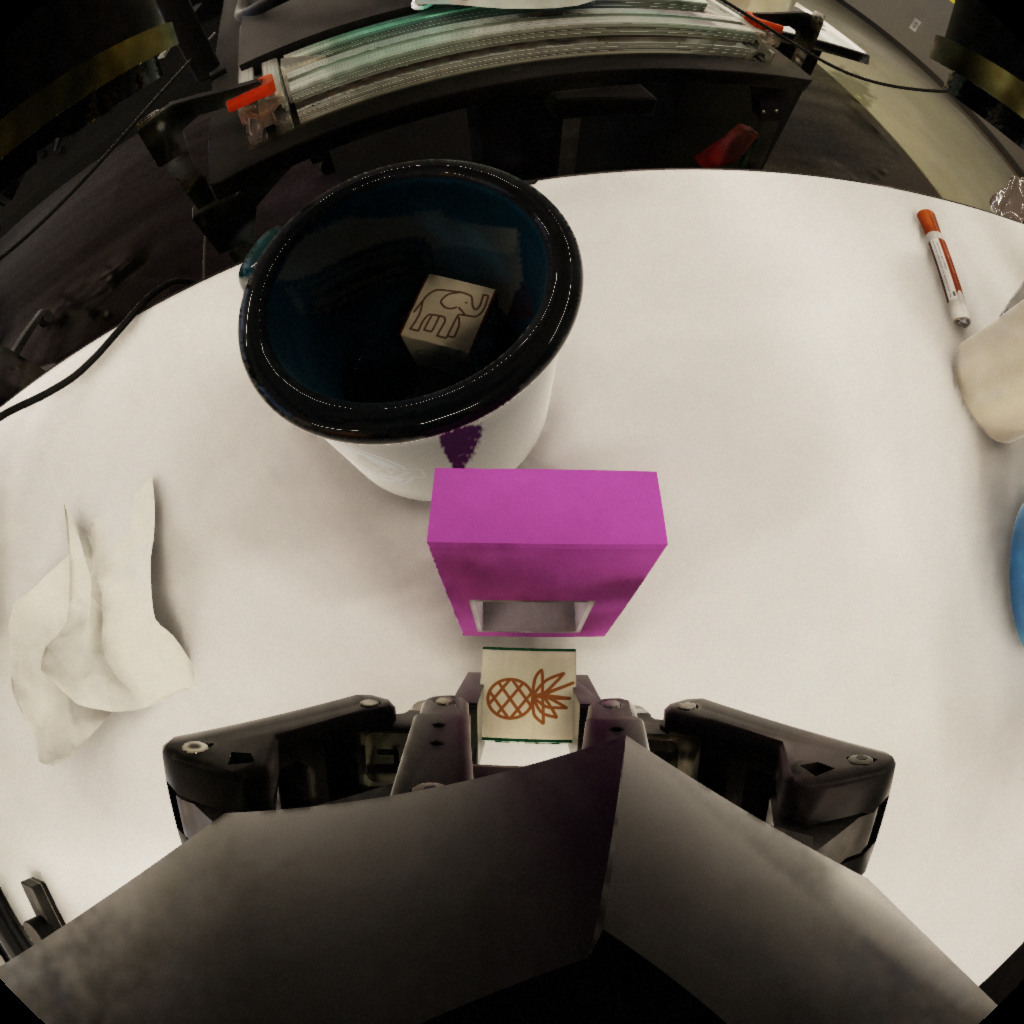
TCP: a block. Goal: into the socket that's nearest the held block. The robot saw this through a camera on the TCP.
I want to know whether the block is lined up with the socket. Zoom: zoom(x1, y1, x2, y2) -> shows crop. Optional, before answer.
zoom(410, 560, 650, 800)
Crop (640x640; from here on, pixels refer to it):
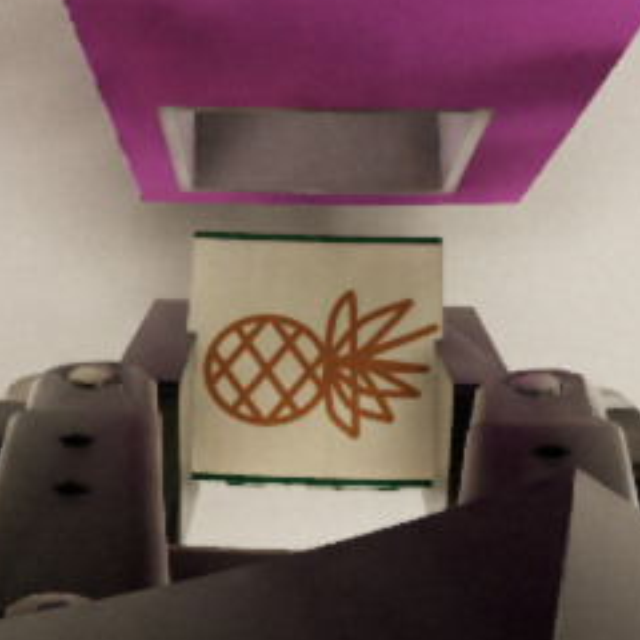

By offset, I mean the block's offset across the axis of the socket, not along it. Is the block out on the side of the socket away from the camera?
Yes

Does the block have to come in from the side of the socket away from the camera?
Yes

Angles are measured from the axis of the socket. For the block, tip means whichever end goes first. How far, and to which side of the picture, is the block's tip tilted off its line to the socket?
2° to the right

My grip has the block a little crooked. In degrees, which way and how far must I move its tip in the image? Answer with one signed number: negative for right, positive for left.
2°

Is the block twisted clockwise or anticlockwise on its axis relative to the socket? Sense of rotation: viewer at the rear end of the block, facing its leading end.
anticlockwise

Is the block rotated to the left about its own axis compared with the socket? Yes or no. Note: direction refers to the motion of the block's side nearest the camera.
yes

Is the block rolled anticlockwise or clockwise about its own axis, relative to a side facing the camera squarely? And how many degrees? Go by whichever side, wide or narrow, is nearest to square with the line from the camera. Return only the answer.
1° anticlockwise

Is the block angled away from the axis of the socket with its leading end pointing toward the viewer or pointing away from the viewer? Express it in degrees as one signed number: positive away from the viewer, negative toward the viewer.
0

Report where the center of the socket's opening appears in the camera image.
(321, 155)

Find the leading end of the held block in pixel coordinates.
(319, 259)

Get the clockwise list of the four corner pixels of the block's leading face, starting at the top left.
(192, 230), (444, 236), (426, 281), (214, 276)

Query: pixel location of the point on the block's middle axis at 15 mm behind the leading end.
(315, 374)

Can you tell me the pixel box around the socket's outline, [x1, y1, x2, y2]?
[172, 110, 478, 190]

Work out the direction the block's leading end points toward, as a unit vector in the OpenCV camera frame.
[0.04, -0.88, 0.48]

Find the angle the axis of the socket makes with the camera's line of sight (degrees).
74

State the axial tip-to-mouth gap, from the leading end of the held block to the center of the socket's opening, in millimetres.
10.4

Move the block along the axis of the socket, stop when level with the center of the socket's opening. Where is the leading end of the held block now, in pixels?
(319, 181)
